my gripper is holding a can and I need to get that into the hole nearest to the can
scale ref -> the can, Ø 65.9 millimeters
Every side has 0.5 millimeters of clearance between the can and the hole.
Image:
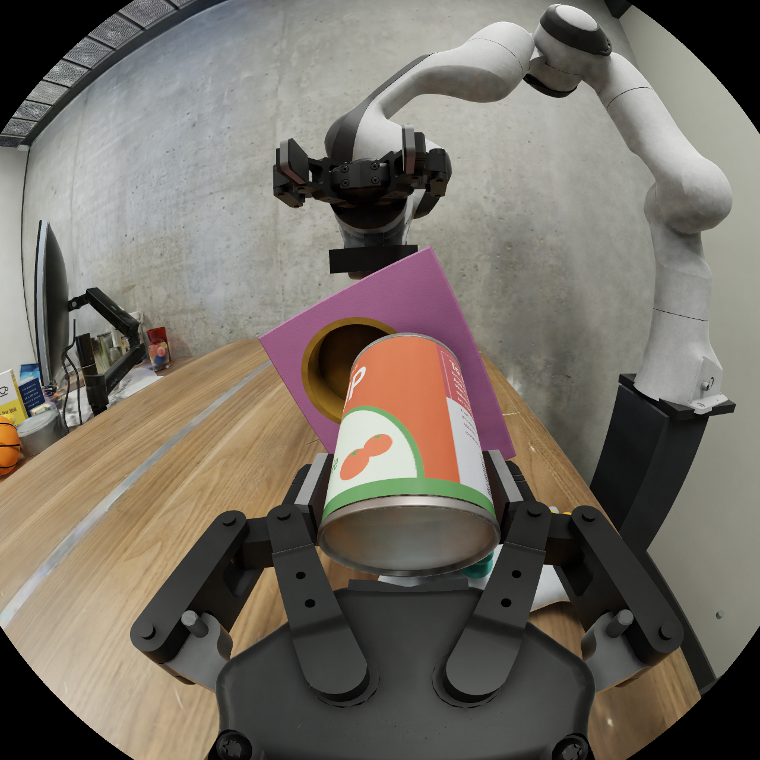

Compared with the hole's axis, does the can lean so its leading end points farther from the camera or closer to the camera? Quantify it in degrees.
closer, 16°

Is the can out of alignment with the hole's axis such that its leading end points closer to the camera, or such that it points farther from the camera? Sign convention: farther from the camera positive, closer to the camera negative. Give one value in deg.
-16

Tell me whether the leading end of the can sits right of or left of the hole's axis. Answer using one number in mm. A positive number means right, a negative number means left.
29

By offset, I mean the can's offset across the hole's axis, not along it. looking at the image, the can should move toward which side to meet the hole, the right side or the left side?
the left side

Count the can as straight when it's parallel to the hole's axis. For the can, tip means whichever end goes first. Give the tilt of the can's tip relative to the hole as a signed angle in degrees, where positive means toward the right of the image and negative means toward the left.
-4°

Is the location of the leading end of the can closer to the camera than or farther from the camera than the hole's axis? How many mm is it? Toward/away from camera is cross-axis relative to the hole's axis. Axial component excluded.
closer, 7 mm

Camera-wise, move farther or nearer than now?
Farther
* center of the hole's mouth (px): (358, 376)
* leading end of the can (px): (406, 382)
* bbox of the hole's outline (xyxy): [307, 324, 410, 422]
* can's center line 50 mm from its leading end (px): (407, 447)
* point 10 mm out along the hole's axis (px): (356, 381)
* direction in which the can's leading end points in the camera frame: [0.05, -0.59, 0.81]
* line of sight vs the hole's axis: 21°
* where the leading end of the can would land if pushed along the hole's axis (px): (405, 374)
